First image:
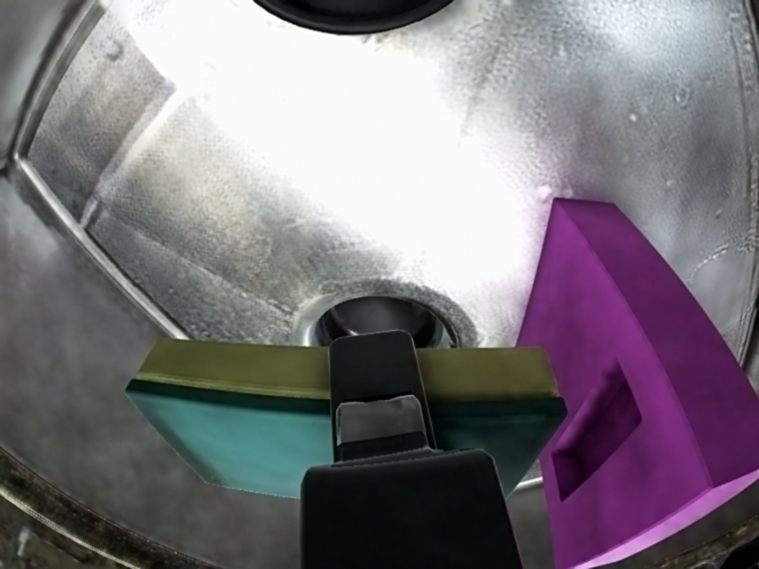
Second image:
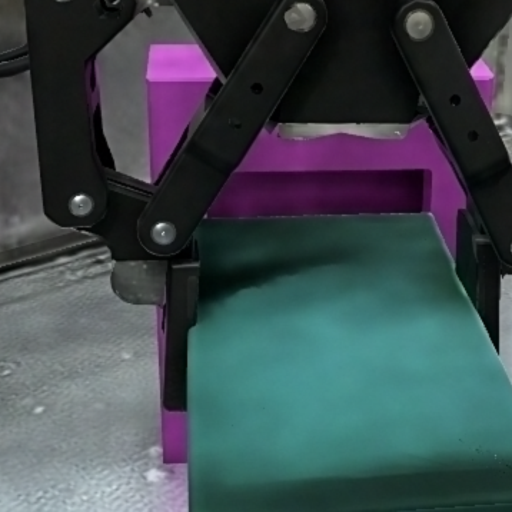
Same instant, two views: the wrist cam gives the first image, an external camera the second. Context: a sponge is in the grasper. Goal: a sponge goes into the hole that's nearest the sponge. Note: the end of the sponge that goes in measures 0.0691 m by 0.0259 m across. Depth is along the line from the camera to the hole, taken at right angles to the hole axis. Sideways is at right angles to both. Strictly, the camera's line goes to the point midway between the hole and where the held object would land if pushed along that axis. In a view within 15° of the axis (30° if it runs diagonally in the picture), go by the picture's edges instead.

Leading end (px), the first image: (526, 435)
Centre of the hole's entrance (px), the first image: (586, 440)
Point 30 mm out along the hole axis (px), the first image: (511, 447)
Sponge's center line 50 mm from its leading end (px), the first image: (380, 439)
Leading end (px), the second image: (313, 253)
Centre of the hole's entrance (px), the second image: (321, 209)
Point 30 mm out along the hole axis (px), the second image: (332, 254)
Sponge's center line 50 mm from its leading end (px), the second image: (332, 344)
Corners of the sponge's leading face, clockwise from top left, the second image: (191, 216), (432, 208), (427, 285), (194, 296)
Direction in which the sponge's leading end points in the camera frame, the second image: [-0.19, -0.38, 0.90]
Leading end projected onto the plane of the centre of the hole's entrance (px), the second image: (305, 215)
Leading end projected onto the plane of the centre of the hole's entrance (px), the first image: (590, 429)

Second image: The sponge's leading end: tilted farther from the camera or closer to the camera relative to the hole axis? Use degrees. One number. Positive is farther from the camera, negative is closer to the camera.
1

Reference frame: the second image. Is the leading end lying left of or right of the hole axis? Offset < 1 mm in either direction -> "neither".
Left

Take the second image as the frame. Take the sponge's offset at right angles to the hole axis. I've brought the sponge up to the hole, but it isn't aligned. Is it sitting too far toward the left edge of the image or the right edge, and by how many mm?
The left edge, 5.2 mm

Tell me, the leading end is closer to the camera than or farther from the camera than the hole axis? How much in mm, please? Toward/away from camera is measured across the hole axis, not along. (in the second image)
Farther, 0.8 mm

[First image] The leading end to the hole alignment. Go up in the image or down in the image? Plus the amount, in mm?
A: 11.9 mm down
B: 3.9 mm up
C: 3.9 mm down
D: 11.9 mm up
C

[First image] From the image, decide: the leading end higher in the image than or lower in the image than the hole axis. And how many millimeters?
Higher, 3.9 mm
